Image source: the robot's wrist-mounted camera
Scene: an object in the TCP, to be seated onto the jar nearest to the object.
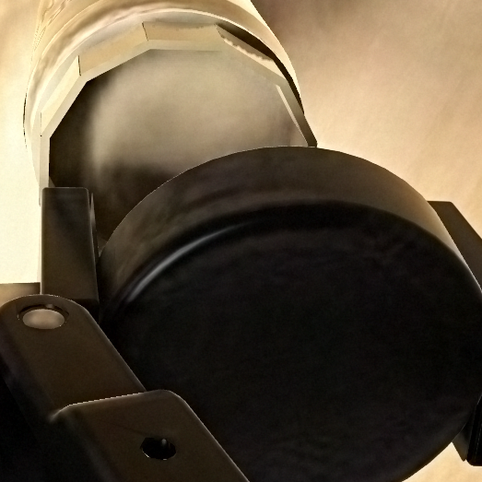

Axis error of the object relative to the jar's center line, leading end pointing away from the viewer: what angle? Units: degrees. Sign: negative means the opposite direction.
-6.8

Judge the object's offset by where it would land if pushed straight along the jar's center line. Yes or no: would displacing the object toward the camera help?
Yes
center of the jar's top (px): (176,174)
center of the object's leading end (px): (270,303)
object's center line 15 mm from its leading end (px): (292,377)
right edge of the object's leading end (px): (453,250)
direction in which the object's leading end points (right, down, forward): [-0.01, -0.45, 0.89]
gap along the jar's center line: 25.4 mm
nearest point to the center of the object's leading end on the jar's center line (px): (197,247)
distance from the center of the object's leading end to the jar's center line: 13.0 mm
